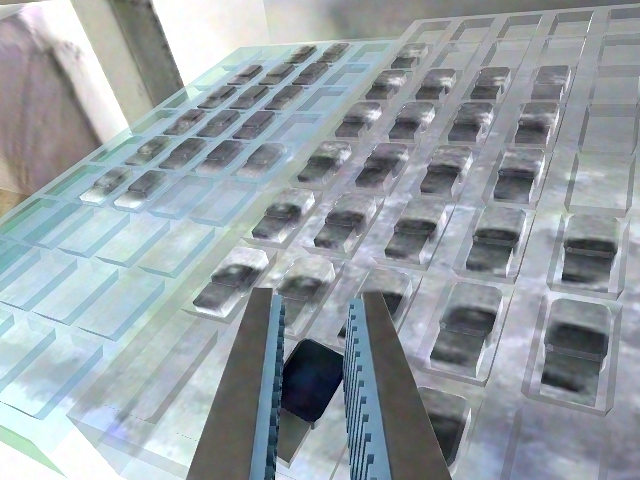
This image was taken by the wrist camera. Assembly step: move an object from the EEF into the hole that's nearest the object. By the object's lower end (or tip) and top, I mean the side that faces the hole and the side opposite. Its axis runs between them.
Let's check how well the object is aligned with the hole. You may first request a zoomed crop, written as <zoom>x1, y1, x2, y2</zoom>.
<zoom>190, 230, 440, 480</zoom>
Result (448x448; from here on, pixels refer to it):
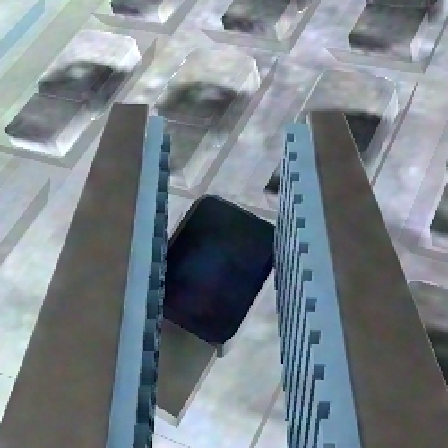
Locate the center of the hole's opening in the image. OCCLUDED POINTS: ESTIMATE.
x=231, y=329
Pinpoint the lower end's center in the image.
x=194, y=313
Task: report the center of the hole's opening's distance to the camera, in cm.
14.2 cm
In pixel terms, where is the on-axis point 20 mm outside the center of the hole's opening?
x=198, y=240
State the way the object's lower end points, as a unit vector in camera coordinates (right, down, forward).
[-0.05, 0.63, 0.78]
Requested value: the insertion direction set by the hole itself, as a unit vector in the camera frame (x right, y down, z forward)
[0.21, 0.77, 0.60]
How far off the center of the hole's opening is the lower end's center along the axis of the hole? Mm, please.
5.3 mm
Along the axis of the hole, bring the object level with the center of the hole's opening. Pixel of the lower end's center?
x=203, y=335
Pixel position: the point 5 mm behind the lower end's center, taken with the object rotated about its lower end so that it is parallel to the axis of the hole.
x=185, y=291
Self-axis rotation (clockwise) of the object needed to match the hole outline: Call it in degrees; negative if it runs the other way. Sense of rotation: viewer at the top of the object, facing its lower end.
-4
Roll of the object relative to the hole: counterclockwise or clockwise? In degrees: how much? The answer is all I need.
Clockwise, 4 deg
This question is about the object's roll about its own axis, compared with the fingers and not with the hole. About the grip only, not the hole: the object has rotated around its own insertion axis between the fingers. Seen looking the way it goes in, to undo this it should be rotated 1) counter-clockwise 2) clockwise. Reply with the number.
1
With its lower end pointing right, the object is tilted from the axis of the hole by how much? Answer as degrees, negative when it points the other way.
-9
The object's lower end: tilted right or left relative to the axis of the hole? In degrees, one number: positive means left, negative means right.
9
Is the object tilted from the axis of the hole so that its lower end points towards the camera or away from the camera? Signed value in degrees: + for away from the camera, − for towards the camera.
17
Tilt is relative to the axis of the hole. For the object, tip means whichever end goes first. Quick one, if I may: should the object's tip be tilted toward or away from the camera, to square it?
Toward
